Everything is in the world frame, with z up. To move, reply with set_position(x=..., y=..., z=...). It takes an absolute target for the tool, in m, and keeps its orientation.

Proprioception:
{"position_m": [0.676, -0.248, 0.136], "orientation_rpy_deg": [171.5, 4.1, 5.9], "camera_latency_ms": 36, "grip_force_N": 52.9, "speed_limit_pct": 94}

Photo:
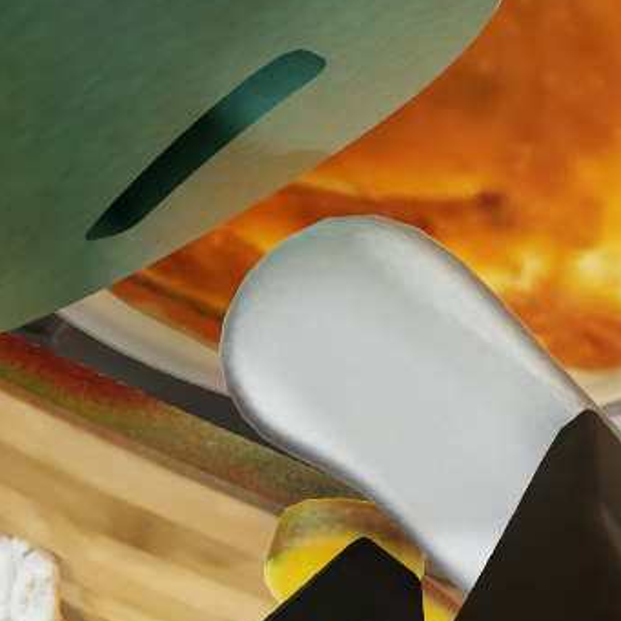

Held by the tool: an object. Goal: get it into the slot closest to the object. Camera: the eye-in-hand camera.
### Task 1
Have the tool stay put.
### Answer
set_position(x=0.676, y=-0.248, z=0.136)
